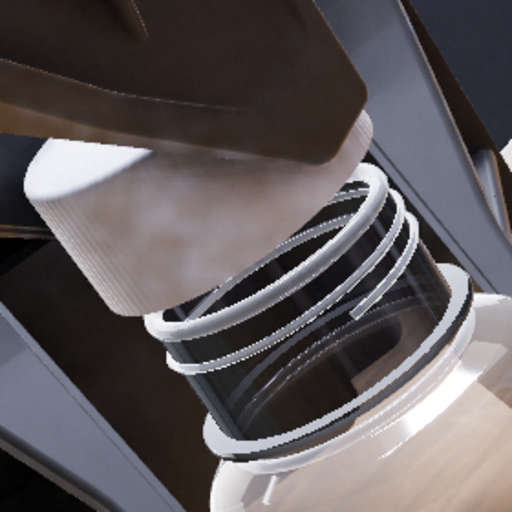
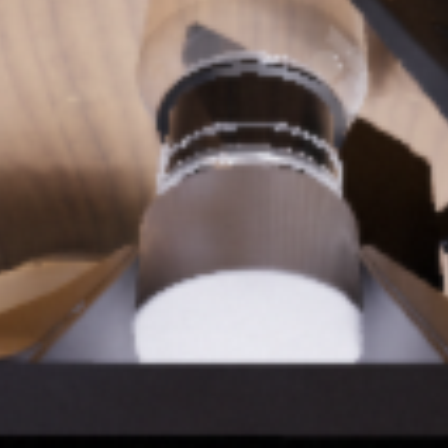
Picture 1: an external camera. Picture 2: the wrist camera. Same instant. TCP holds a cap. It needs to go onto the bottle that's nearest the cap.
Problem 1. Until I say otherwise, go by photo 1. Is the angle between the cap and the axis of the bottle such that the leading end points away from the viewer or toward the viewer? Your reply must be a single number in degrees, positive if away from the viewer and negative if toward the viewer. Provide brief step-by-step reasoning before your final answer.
If it were straight, the cap would be seen about 74° from end-on
It's seen about 73° from end-on
Its rear end leans 74 - 73 = 1° toward the viewer, so its leading end points away from the viewer
=> 1

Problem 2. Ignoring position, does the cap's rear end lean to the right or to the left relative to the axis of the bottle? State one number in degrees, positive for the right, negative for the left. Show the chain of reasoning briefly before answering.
Leading end at [240, 215]
10 mm back along its center line: [191, 148]
If it were straight, that would be at [194, 145]
The difference has a component of 4.5 px to the left
At about 8.73 px/mm, that's 4.5 / 8.73 = 0.5 mm
Its rear end leans asin(0.5 / 10) = 3° that way, so its leading end points to the right
=> -3

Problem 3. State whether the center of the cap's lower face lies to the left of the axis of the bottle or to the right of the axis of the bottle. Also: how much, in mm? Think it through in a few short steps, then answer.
Leading end at [240, 215], bottle at [259, 242]
Gap along the axis ≈ 3.8 mm
Pushed straight on, it lands at [257, 242]
Its miss has a component of 1.7 px to the left
Scale that way ≈ 8.63 px/mm
Offset = 1.7 / 8.63 = 0.2 mm
=> 0.2 mm left
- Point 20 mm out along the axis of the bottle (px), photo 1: [168, 101]
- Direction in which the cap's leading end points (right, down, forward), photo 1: [0.56, 0.76, 0.32]
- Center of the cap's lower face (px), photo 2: [253, 232]
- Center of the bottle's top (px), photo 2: [250, 210]
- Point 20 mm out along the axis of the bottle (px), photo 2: [248, 331]
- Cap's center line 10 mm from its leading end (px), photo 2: [254, 290]
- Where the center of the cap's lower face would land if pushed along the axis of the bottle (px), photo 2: [253, 211]

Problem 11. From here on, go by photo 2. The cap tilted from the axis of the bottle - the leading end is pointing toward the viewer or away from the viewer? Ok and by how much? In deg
3° away

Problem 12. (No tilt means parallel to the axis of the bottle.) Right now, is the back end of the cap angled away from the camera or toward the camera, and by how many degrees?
Toward the camera, 3 degrees
